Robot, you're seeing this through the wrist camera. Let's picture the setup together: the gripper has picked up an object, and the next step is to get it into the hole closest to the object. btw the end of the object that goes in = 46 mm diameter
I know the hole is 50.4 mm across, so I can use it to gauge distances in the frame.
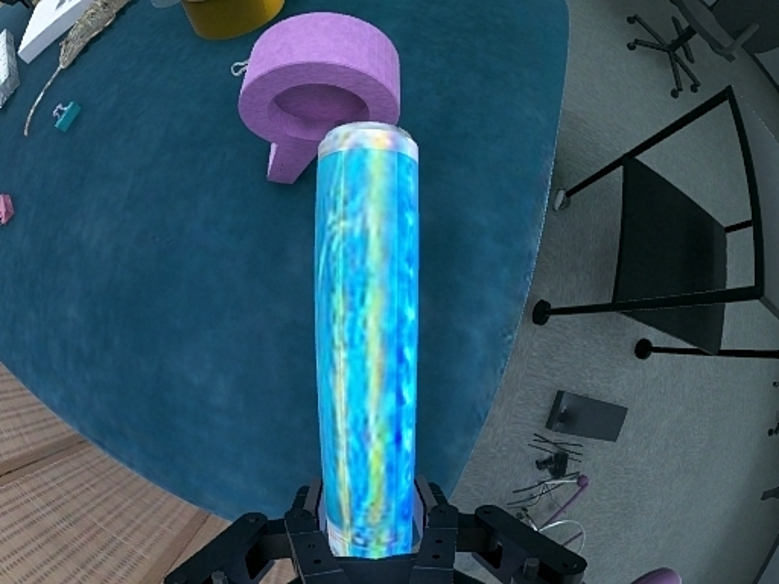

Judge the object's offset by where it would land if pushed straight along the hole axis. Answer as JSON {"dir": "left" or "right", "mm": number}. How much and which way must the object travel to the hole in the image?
{"dir": "left", "mm": 24.7}

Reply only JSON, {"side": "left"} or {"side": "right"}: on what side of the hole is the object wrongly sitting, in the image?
{"side": "right"}

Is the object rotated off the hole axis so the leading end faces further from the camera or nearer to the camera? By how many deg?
6.7 degrees nearer

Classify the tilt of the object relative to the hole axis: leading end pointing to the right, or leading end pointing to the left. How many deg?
0.9 degrees left

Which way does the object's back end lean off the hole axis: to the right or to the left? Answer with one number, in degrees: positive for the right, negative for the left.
0.9
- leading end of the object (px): (368, 140)
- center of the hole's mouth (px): (318, 115)
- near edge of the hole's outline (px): (316, 83)
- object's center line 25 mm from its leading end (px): (367, 189)
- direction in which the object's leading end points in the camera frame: [0.00, -1.00, -0.03]
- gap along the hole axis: 14.7 mm
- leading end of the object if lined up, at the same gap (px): (315, 140)
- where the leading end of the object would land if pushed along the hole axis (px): (369, 115)
